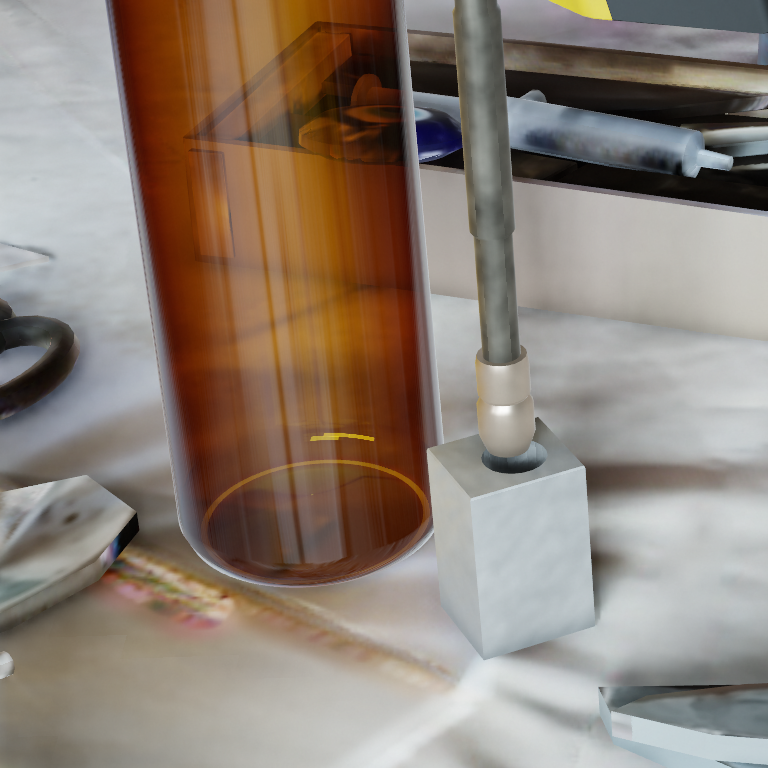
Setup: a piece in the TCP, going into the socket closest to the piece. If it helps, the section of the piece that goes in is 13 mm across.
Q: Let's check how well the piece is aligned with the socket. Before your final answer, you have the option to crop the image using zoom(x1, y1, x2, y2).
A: zoom(400, 240, 650, 490)
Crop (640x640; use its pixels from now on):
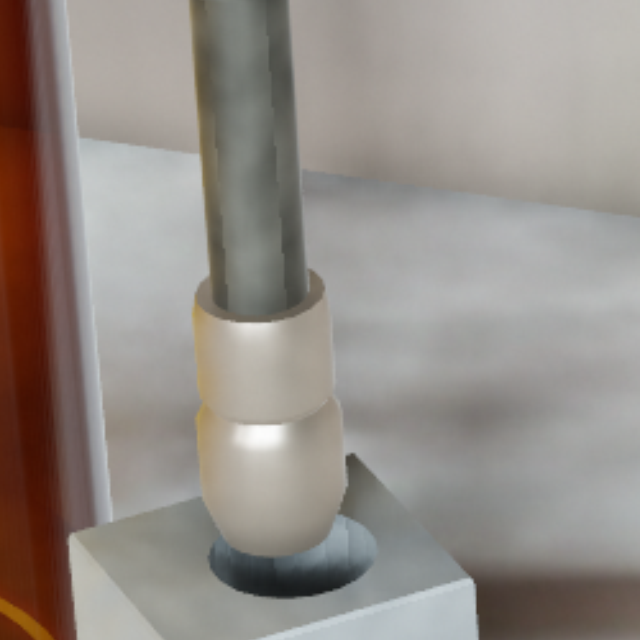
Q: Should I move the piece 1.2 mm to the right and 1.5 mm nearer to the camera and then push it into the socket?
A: Yes. It's already straight, so go ahead.
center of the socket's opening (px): (292, 553)
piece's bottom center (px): (278, 538)
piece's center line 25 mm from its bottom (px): (260, 298)
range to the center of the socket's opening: 72.0 cm
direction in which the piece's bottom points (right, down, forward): [0.08, 0.87, 0.49]
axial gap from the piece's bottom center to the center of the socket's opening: 0.9 mm
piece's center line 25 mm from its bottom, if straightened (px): (259, 298)
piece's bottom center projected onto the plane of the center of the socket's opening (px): (278, 546)
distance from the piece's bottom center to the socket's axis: 1.9 mm
